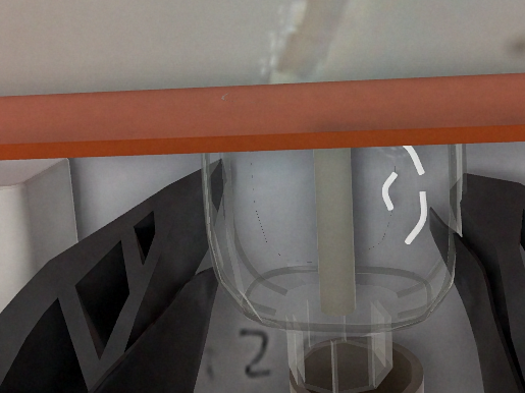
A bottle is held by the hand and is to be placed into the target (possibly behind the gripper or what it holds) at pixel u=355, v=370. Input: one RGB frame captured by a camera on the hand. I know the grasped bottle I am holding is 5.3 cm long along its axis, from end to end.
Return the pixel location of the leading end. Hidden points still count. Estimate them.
(340, 365)

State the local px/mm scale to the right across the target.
5.3

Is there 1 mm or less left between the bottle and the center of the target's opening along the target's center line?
Yes

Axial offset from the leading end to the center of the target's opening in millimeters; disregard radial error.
0.2 mm

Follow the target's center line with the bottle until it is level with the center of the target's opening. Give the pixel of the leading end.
(340, 366)

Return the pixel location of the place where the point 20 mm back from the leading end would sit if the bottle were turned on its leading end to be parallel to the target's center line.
(335, 267)

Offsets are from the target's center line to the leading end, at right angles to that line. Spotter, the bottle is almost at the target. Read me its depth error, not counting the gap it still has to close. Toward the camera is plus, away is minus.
-1.6 mm

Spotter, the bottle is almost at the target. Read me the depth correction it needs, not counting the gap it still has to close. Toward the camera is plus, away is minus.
+1.6 mm

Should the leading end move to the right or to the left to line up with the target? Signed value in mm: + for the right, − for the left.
2.9

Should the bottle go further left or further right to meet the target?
right

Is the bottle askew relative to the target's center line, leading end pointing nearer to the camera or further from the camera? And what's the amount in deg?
1 degree nearer
